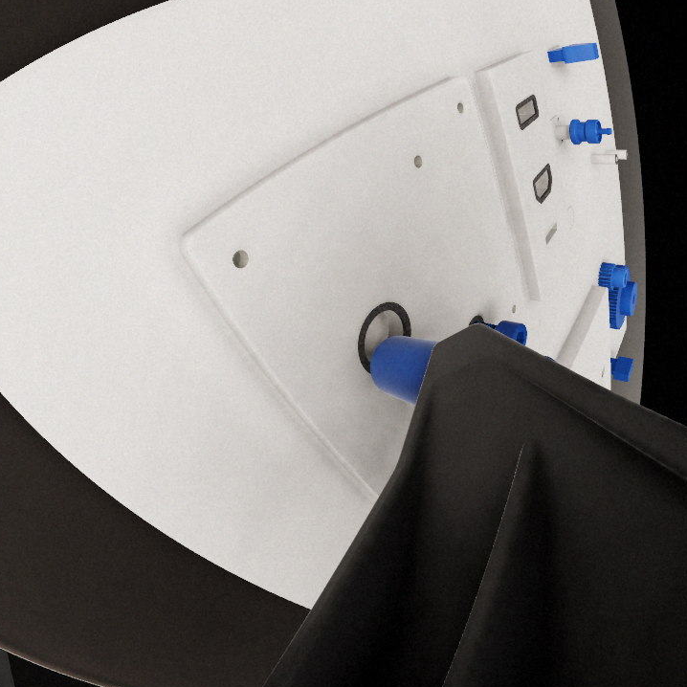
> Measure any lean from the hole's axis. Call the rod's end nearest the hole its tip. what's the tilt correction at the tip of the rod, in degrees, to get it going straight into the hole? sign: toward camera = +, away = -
+20°

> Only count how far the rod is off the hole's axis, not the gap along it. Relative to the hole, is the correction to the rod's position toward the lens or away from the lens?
Away from the lens

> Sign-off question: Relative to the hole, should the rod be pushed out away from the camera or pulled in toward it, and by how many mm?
Out away from the camera, 4 mm

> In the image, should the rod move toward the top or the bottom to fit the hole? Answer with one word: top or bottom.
top

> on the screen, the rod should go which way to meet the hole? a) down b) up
b
